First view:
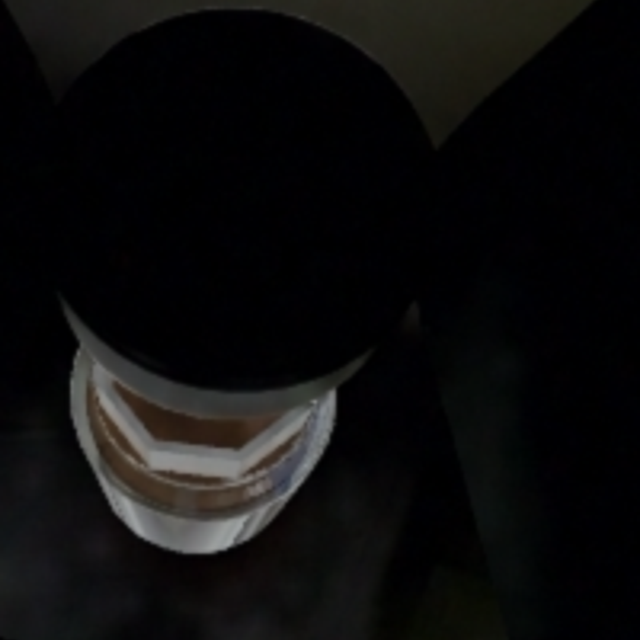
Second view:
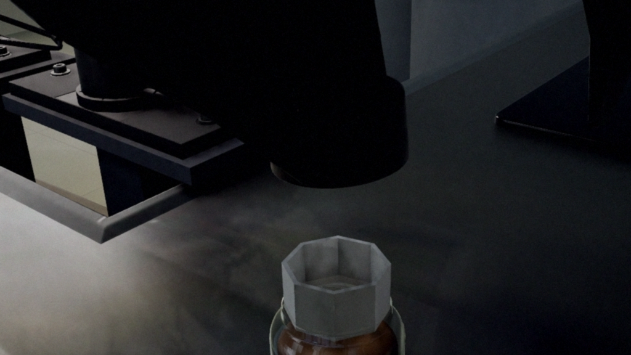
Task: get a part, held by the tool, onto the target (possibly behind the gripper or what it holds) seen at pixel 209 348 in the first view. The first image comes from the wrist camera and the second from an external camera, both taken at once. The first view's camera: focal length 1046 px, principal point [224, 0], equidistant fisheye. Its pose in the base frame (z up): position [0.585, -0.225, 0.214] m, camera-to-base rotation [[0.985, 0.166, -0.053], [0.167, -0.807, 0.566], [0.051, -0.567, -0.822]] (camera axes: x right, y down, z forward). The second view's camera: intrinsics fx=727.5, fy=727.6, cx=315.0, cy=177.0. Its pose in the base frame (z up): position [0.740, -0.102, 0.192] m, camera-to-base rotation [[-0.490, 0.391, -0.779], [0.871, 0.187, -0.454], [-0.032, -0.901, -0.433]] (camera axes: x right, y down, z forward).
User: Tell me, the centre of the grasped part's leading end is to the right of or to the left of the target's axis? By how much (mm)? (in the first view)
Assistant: Right, 0.5 mm
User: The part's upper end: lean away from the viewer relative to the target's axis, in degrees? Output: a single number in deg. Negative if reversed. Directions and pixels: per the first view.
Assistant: -5
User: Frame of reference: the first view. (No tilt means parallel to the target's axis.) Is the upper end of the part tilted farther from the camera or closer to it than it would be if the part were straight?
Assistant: closer
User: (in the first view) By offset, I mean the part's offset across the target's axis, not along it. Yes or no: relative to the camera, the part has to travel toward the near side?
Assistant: Yes
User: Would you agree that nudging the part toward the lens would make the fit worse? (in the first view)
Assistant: No
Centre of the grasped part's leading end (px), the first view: [229, 245]
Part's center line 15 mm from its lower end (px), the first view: [238, 197]
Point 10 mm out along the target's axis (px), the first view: [212, 326]
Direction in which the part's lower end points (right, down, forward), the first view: [-0.05, 0.50, 0.86]
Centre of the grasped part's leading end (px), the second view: [339, 159]
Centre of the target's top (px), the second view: [336, 262]
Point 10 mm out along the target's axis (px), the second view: [335, 232]
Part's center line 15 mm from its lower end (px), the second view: [334, 106]
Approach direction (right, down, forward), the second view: [0.03, 0.90, 0.43]
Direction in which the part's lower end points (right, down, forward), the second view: [0.10, 0.91, 0.40]
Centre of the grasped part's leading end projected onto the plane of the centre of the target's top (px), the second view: [342, 265]
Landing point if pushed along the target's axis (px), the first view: [215, 333]
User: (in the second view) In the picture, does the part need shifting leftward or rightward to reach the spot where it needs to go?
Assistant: It needs shifting leftward.
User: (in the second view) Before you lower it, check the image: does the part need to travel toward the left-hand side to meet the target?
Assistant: Yes
